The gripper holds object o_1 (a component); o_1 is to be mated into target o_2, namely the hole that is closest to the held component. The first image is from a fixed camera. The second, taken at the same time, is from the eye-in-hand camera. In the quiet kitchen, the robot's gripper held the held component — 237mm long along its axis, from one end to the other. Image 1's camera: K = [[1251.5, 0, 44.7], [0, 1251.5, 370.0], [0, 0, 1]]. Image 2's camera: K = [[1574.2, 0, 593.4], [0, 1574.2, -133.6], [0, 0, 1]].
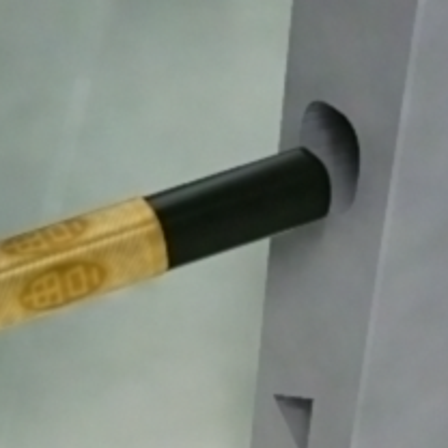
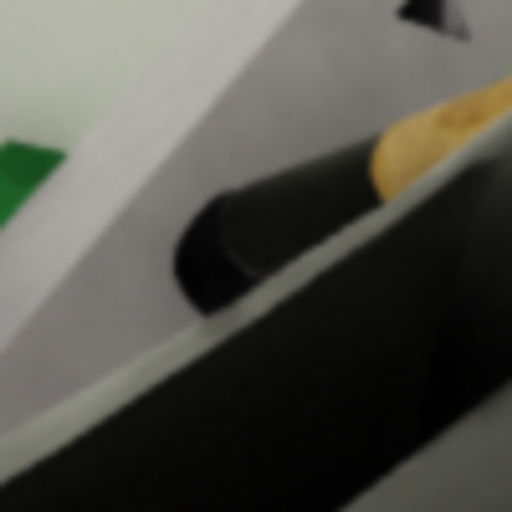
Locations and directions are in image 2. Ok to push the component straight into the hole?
Not yet. Swing the component's tail end 10° to the near side, pivoting on its leading end. Shift the component 1.9 mm toward the bottom of the picture. Then slide it straight in.
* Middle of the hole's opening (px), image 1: [327, 157]
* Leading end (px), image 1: [318, 180]
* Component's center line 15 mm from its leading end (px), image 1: [174, 227]
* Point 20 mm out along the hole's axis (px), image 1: [139, 196]
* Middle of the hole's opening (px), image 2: [240, 262]
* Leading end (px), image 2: [250, 232]
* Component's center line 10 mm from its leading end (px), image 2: [339, 200]
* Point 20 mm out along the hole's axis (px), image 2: [390, 215]
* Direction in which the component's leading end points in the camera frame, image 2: [-0.77, 0.36, 0.53]
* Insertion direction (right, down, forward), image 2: [-0.67, 0.33, 0.67]
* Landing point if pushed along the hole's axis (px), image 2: [239, 236]
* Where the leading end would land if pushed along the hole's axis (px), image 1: [333, 177]
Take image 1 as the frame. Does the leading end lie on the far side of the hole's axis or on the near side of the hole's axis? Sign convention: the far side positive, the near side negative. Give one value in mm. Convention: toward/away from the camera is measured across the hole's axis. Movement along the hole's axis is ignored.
-0.4
